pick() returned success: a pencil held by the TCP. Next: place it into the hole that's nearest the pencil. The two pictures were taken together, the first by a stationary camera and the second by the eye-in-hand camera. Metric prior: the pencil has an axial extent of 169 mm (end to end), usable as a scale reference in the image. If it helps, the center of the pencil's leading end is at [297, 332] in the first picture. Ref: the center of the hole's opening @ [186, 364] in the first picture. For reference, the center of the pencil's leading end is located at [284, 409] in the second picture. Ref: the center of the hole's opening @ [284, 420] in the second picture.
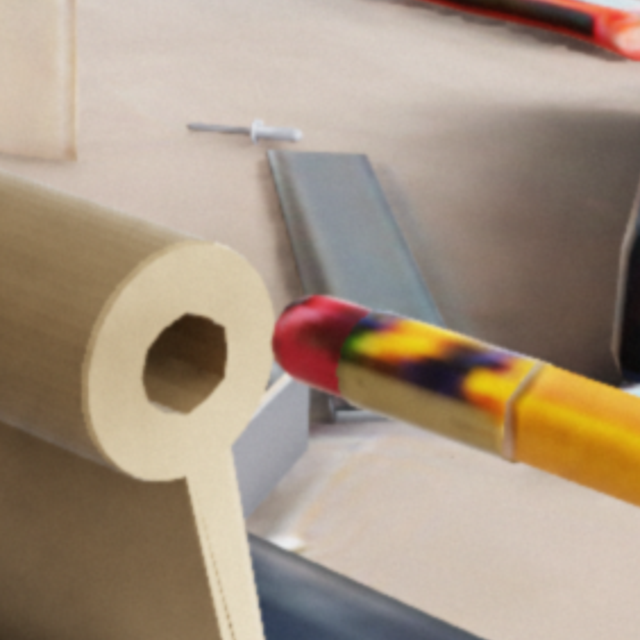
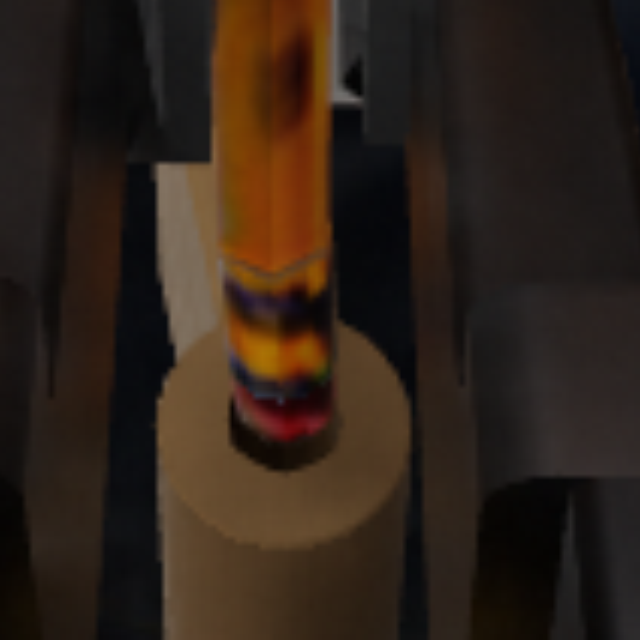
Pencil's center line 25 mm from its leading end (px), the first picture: [554, 424]
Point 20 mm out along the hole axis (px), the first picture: [368, 434]
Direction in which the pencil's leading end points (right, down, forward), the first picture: [-0.86, -0.31, 0.41]
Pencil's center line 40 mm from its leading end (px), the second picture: [275, 73]
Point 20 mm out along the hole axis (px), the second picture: [285, 277]
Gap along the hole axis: 12.2 mm
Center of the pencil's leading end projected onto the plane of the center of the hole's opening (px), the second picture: [283, 494]
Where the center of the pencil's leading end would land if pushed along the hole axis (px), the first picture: [187, 292]
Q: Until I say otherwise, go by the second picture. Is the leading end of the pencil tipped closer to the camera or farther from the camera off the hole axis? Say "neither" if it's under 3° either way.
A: neither
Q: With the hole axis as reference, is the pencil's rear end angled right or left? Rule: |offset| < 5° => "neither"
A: neither
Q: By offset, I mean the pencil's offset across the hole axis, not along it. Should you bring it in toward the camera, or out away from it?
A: Out away from it
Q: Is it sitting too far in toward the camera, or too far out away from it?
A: Too far in toward the camera
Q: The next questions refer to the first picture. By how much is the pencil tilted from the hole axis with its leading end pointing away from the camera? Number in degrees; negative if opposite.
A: -1.4
